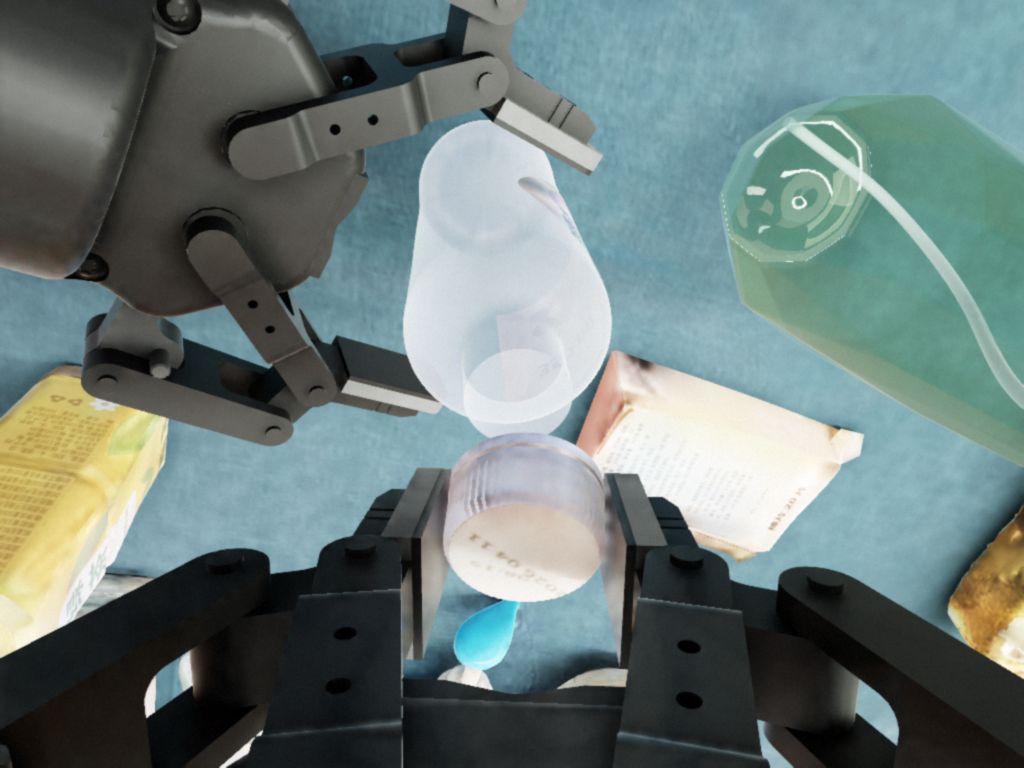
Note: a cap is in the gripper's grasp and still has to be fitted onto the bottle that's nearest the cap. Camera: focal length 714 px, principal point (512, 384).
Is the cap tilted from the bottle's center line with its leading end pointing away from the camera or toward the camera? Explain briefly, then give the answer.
If it were straight, the cap would be seen about 38° from end-on
It's seen about 46° from end-on
Its tail end leans 46 - 38 = 8° away from the camera, so its leading end points toward the camera
=> toward
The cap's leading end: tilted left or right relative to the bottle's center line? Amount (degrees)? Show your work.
Leading end at (526, 489)
10 mm back along its center line: (525, 525)
If it were straight, that would be at (531, 520)
The difference has a component of 7.2 px left
At about 4.95 px/mm, that's 7.2 / 4.95 = 1.5 mm
Its tail end leans asin(1.5 / 10) = 9° that way, so its leading end points right
=> right, 9°
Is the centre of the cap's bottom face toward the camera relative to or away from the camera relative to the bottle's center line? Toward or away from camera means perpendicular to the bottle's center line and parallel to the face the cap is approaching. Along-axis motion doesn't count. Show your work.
Leading end at (526, 489), bottle at (518, 397)
Gap along the axis ≈ 18.6 mm
Pushed straight on, it lands at (518, 440)
Its miss has a component of 42.4 px away from the camera
Scale that way ≈ 3.63 px/mm
Offset = 42.4 / 3.63 = 11.7 mm
=> away
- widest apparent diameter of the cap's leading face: 154 px
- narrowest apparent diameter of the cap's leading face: 108 px
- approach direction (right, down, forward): [-0.09, -0.49, 0.87]
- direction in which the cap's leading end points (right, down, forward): [0.04, -0.61, 0.79]
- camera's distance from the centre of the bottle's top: 16.3 cm
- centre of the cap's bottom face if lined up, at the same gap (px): (527, 443)
